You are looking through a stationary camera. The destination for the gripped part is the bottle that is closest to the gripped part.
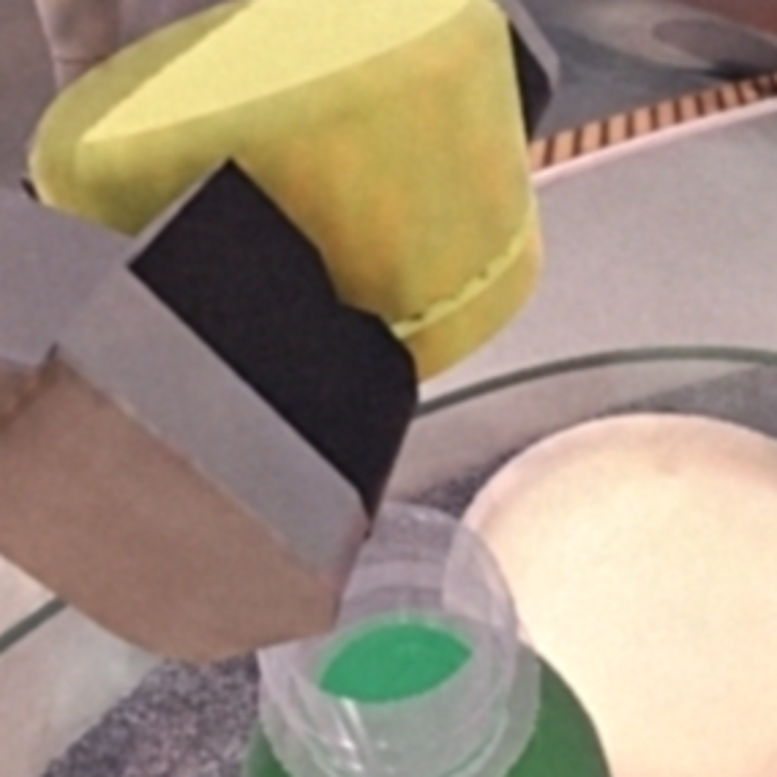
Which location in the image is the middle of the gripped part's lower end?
x=326, y=280

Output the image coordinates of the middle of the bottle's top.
x=380, y=602

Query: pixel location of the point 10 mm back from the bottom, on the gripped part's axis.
x=288, y=161

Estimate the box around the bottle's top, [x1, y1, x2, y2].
[255, 500, 508, 720]

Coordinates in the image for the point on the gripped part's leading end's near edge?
x=348, y=412

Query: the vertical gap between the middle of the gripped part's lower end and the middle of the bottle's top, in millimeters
33.8

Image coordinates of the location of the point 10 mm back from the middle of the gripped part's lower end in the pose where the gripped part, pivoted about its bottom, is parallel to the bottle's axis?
x=307, y=162

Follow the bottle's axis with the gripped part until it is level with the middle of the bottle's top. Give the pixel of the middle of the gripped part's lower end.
x=375, y=548

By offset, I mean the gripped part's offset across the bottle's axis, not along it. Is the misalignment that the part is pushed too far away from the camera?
Yes

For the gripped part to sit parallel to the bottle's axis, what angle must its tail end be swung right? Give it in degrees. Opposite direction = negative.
+7.1

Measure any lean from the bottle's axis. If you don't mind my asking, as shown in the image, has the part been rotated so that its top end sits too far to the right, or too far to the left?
Its top end sits 7.1° too far to the left.
